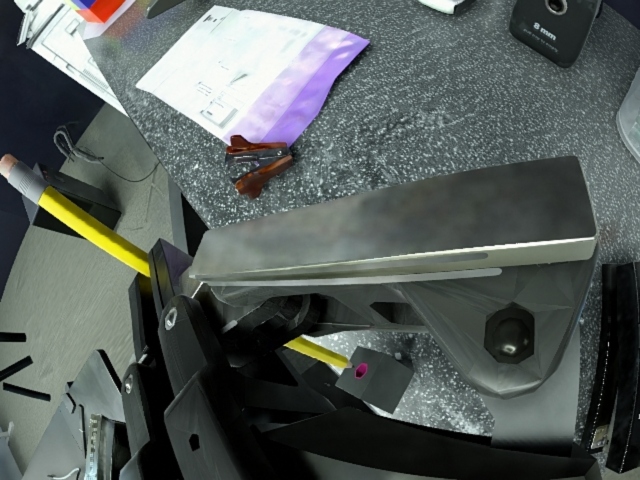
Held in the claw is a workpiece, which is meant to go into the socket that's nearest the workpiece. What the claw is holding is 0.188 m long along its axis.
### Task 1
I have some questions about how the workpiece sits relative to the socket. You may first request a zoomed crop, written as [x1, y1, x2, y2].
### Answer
[290, 310, 390, 410]
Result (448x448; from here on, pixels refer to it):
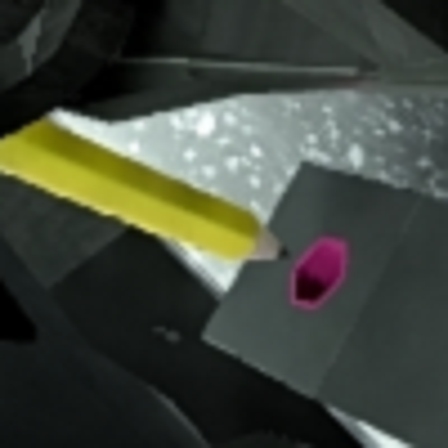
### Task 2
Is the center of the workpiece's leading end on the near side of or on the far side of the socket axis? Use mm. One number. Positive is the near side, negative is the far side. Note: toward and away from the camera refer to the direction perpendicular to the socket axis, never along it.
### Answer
0
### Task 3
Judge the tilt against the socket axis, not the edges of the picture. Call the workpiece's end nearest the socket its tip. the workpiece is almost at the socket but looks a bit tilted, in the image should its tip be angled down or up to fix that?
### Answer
its tip should be angled down.
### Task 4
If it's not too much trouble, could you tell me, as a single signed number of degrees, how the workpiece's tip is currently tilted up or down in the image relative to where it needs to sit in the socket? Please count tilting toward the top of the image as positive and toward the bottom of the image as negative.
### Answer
+5.3°
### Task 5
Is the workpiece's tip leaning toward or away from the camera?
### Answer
It's leaning away from the camera.
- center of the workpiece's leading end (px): (288, 255)
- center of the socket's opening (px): (318, 272)
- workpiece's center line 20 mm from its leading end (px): (198, 219)
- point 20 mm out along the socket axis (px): (206, 206)
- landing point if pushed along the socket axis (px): (316, 272)
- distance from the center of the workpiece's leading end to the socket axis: 0 mm
